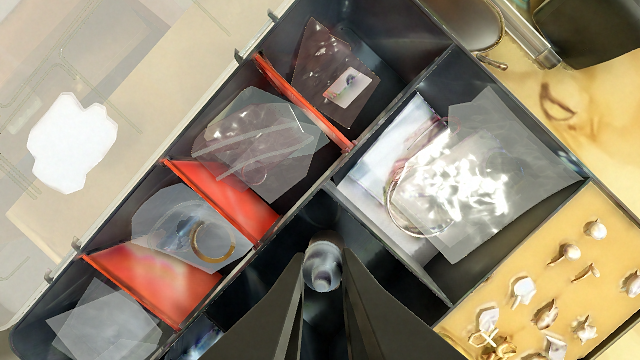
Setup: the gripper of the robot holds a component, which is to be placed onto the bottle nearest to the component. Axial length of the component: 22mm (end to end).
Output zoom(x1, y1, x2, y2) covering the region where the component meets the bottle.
zoom(260, 180, 370, 290)
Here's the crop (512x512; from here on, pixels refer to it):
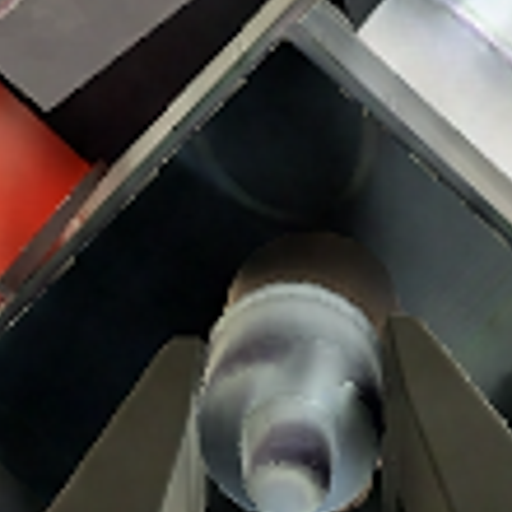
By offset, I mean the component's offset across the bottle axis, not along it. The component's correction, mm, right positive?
1.9 mm
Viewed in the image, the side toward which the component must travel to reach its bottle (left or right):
Right
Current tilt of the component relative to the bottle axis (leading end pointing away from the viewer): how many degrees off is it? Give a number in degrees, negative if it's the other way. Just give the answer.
0
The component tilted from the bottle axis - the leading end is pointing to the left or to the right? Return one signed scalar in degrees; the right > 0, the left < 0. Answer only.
0
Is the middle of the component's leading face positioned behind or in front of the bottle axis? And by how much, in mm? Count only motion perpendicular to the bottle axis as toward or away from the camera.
9.2 mm in front
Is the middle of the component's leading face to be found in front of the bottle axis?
yes
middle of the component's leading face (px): x=296, y=370
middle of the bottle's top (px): x=313, y=455
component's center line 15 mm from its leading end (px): x=291, y=445
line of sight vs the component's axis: 22°
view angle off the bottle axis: 26°
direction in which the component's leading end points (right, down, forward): [0.04, -0.09, 1.00]
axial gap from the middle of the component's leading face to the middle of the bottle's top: 2.6 mm
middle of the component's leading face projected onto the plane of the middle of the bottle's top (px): x=296, y=359
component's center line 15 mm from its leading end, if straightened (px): x=291, y=446
